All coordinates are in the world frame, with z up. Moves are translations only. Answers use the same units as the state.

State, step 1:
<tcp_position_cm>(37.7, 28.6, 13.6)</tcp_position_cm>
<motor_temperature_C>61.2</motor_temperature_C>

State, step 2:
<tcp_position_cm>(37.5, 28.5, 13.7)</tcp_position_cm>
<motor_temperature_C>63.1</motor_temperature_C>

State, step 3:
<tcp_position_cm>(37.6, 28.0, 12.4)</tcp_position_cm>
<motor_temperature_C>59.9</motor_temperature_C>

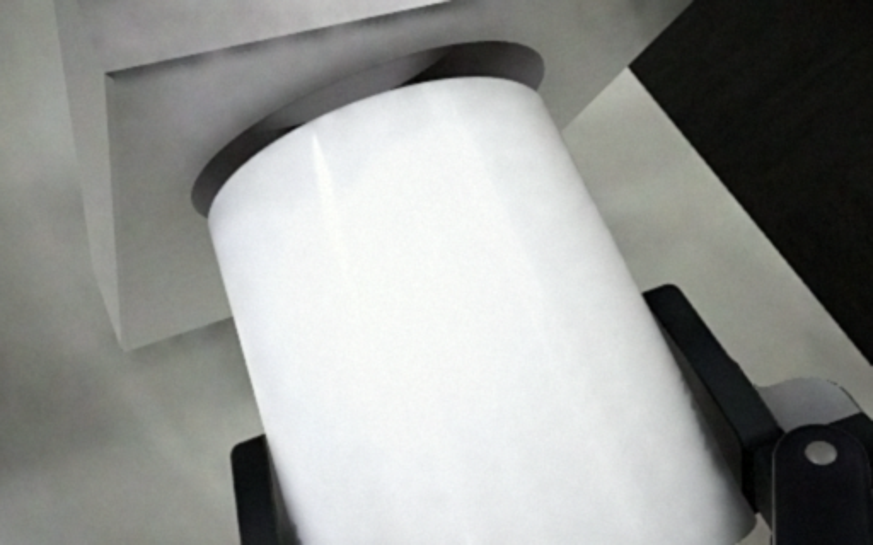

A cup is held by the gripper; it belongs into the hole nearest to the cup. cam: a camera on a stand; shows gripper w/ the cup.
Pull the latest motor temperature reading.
59.9 C
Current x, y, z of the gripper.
(37.6, 28.0, 12.4)
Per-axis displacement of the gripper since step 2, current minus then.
(0.1, -0.5, -1.3)
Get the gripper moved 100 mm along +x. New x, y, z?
(47.6, 28.0, 12.4)
